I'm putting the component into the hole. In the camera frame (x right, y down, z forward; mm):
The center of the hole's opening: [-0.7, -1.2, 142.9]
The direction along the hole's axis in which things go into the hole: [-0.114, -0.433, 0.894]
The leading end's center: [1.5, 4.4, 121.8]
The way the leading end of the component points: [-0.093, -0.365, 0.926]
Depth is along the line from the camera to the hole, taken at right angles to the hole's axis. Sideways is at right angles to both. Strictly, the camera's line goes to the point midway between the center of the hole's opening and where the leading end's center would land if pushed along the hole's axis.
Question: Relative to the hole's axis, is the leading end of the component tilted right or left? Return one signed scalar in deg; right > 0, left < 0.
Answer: 0
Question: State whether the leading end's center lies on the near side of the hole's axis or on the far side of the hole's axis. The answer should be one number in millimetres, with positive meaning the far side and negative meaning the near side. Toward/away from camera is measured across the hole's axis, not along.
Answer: -4
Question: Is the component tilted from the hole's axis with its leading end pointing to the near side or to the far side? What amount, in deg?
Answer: 4° to the far side
